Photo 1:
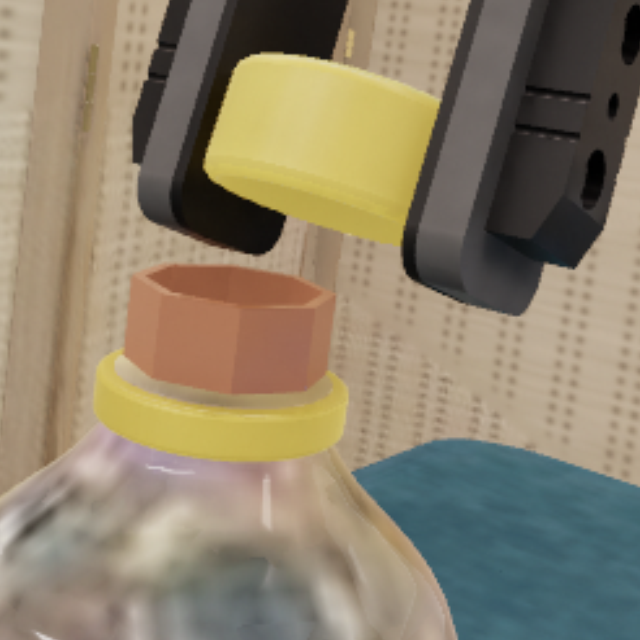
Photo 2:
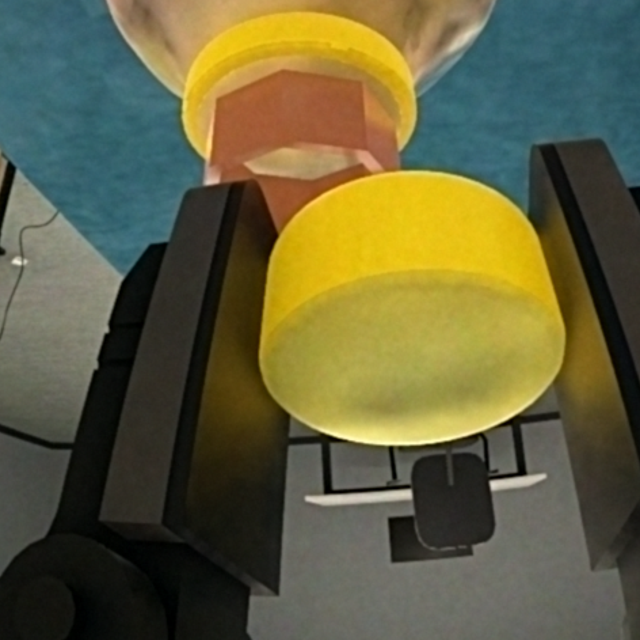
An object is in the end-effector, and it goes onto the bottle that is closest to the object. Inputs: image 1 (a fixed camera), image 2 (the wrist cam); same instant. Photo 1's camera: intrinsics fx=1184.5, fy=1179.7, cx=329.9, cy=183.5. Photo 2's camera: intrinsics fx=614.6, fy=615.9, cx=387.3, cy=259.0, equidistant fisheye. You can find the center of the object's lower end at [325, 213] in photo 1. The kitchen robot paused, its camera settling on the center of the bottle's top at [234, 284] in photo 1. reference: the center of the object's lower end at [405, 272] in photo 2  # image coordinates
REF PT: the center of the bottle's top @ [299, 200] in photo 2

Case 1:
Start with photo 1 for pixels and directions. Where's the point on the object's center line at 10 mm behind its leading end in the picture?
[352, 130]
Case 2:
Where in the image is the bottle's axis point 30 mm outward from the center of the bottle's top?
[265, 30]
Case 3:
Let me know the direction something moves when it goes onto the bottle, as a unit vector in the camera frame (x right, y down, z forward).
[-0.12, 0.99, 0.11]
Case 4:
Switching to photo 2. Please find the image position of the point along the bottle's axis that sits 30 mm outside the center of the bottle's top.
[306, 461]
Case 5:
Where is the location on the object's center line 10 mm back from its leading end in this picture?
[412, 348]
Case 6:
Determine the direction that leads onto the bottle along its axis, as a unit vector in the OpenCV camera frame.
[-0.08, -0.90, 0.43]
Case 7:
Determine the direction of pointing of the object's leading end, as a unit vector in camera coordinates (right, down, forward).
[-0.05, -0.72, 0.69]
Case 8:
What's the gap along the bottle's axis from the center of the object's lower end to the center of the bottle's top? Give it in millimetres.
10.6 mm
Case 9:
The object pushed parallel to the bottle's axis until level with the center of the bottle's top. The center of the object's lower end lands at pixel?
[397, 189]
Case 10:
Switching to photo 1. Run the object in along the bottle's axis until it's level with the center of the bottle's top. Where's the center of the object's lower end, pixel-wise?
[314, 306]
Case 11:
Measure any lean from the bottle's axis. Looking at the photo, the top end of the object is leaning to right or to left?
right
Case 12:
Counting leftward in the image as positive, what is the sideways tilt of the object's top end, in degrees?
-11°
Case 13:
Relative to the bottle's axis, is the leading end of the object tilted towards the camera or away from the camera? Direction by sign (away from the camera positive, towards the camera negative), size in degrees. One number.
-15
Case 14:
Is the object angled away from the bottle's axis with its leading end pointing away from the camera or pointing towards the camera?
towards
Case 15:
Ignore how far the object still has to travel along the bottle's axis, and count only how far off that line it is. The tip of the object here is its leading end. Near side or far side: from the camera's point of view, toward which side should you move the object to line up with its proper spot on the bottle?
Far side
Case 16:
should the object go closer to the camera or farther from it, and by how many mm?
farther from the camera, 6.8 mm
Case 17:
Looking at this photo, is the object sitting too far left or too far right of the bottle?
It's sitting too far right.
